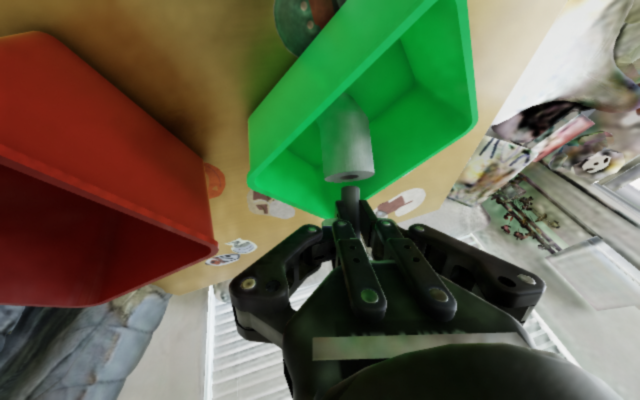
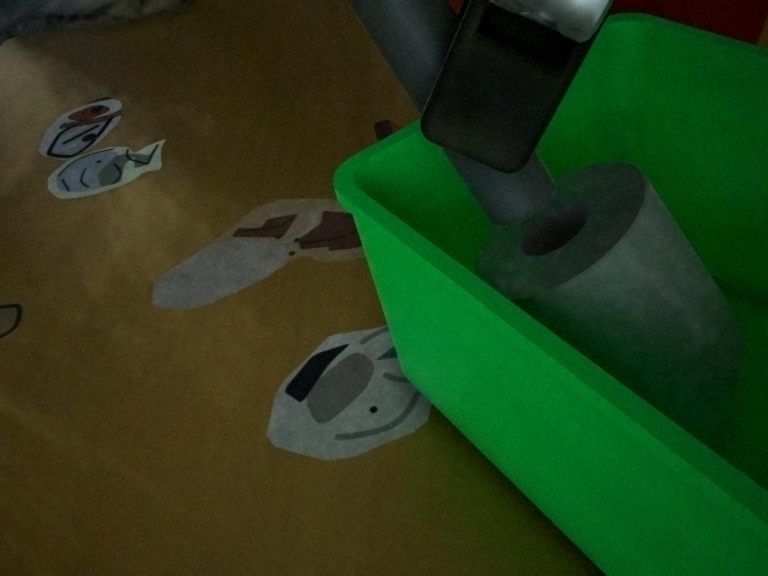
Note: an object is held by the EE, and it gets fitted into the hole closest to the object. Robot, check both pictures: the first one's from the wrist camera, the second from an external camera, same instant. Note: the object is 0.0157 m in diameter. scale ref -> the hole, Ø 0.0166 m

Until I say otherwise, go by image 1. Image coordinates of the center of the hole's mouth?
[348, 177]
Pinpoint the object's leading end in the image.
[350, 187]
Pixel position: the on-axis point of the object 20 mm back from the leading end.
[350, 210]
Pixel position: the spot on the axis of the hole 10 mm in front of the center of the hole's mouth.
[350, 189]
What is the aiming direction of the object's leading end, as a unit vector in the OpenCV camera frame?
[0.01, -0.98, 0.18]
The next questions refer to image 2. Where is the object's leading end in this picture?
[524, 207]
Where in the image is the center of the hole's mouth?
[553, 228]
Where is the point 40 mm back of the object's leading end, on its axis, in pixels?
[422, 42]
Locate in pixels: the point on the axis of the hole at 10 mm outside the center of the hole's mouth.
[528, 194]
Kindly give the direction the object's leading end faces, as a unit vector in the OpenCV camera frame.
[0.56, 0.75, 0.34]
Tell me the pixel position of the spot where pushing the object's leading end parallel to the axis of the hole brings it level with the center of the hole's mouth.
[545, 234]
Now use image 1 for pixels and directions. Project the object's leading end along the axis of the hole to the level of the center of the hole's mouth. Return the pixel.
[349, 177]
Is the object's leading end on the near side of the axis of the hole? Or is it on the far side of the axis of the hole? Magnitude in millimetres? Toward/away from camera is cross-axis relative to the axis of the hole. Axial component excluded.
far side, 2.2 mm
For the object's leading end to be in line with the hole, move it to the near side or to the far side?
near side
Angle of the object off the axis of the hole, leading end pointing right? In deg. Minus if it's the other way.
4.8
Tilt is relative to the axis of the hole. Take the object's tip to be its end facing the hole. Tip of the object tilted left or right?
Right
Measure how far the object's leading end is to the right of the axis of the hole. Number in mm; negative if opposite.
0.1
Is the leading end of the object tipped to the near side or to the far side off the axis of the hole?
far side
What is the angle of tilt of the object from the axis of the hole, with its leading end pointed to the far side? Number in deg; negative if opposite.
5.2
